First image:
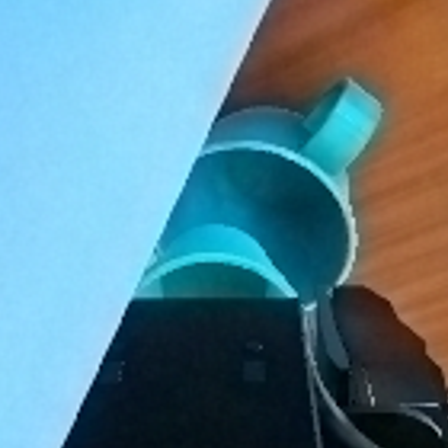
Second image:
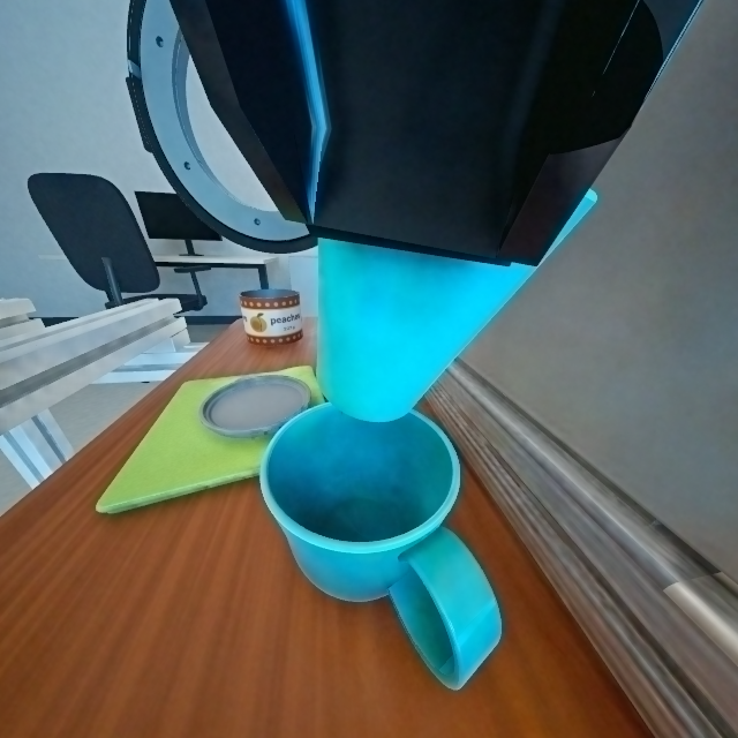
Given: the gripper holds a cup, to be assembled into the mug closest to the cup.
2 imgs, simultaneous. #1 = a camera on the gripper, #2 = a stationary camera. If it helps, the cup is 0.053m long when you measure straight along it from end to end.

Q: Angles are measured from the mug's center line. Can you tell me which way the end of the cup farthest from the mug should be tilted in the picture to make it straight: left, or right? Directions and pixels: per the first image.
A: Left
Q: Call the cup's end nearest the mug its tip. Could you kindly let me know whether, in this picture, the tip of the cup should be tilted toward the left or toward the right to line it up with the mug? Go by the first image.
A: The tip should be tilted toward the right.
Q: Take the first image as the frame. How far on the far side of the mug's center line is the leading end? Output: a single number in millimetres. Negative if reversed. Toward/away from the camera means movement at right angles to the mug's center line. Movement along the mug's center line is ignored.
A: 2.4
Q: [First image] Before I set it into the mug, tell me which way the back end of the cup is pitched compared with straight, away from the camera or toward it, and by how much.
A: Toward the camera by 21°
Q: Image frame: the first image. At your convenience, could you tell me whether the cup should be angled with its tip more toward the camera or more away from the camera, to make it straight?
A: Toward
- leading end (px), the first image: (214, 280)
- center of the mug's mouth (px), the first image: (250, 237)
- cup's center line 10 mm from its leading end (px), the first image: (214, 291)
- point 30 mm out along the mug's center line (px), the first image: (229, 302)
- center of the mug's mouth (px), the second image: (361, 447)
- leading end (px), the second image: (367, 380)
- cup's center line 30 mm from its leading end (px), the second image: (403, 286)
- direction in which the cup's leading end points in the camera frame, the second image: [-0.26, 0.70, 0.66]
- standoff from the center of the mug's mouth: 20.4 mm
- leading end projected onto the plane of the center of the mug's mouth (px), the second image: (366, 435)
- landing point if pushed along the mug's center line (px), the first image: (229, 238)
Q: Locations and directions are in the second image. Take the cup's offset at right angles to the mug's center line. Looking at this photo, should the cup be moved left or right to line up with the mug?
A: It should be moved left.
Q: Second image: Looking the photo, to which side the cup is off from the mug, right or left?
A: Right
